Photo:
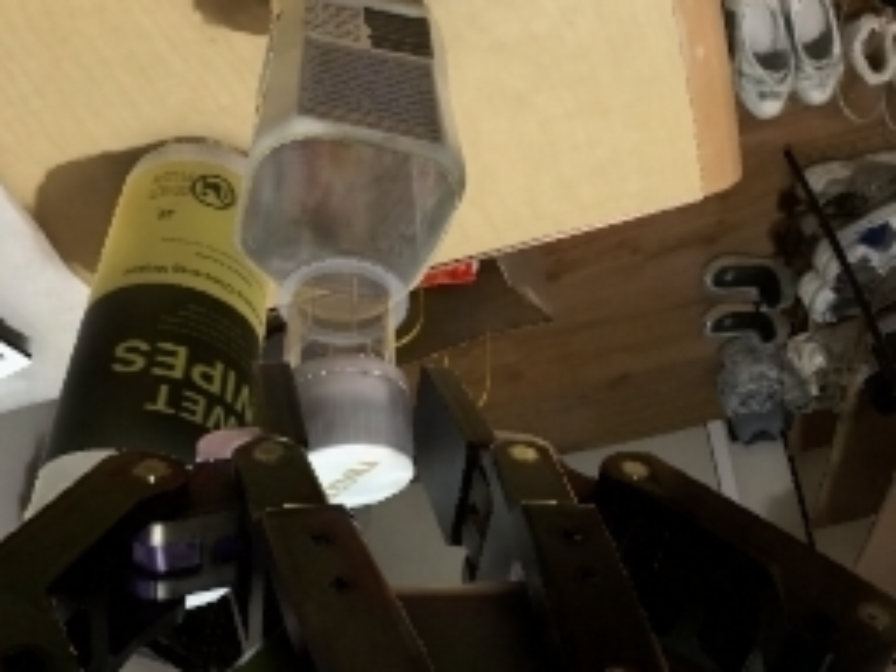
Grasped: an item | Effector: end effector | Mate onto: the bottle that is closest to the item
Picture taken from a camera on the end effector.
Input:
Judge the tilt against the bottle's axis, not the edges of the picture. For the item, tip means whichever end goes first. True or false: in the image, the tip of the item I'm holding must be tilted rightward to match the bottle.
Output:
True

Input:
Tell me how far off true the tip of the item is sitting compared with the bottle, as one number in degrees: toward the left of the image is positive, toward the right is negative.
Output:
8°
